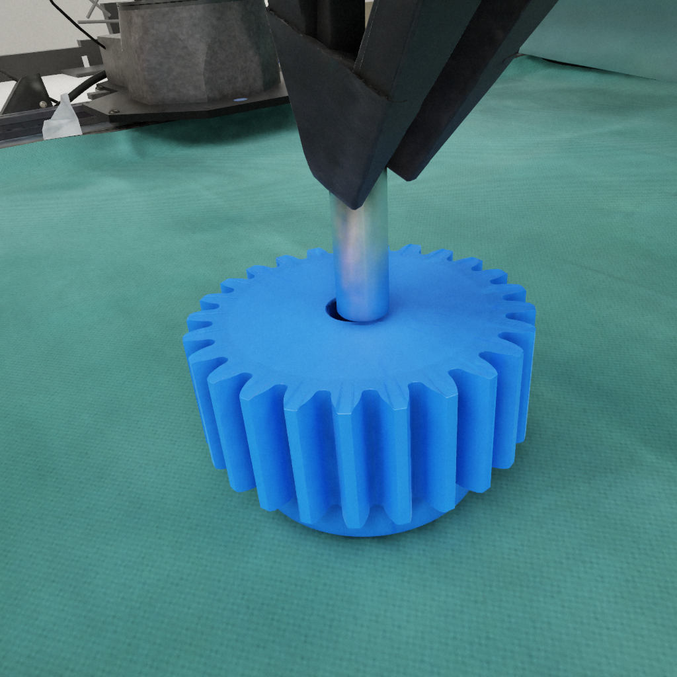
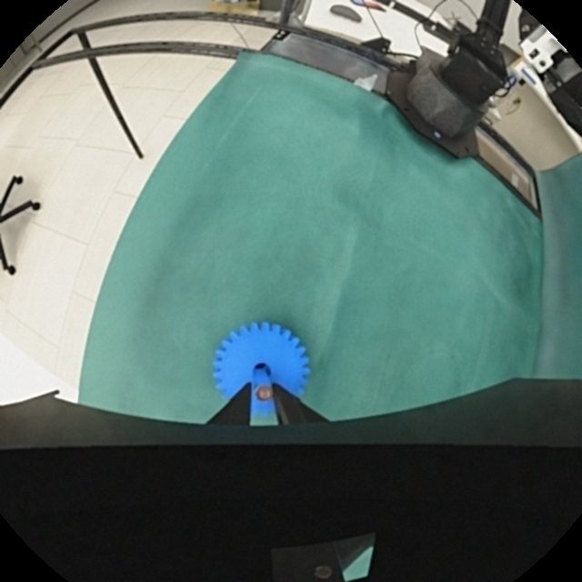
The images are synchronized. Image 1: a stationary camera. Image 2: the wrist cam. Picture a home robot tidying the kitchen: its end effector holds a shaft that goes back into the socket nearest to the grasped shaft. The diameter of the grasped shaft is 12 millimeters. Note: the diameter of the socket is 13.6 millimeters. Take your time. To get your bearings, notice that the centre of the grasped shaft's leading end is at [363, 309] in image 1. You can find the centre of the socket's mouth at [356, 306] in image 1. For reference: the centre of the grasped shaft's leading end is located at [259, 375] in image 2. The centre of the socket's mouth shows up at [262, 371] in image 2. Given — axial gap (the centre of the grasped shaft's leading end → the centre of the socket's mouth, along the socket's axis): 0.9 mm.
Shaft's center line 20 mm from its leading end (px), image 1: [359, 227]
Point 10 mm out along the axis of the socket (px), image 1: [353, 267]
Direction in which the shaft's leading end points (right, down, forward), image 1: [0.06, 0.86, 0.52]
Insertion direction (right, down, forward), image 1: [0.08, 0.86, 0.50]
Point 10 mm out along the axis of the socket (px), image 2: [262, 373]
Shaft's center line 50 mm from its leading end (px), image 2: [264, 393]
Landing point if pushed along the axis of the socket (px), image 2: [259, 375]
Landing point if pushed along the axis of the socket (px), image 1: [363, 313]
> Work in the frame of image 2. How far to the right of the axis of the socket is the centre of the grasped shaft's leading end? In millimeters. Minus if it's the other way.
-2
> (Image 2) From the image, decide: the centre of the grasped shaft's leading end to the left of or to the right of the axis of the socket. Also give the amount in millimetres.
Left, 2 mm
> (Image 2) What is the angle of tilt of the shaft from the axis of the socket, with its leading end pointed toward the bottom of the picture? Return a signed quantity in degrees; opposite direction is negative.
-1.2
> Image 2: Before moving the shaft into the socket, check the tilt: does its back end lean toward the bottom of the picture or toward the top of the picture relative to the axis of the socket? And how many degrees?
Down, 1.2°
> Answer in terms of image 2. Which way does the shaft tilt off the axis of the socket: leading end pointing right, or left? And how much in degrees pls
Left, 0.1°
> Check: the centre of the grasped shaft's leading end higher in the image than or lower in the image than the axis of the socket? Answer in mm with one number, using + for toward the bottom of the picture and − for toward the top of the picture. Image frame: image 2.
3
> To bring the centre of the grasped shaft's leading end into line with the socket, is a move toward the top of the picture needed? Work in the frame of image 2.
Yes
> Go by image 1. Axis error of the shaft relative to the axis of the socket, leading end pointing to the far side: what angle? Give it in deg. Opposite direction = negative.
0.7
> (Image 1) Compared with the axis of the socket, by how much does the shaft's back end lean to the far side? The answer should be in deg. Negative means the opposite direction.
-0.7
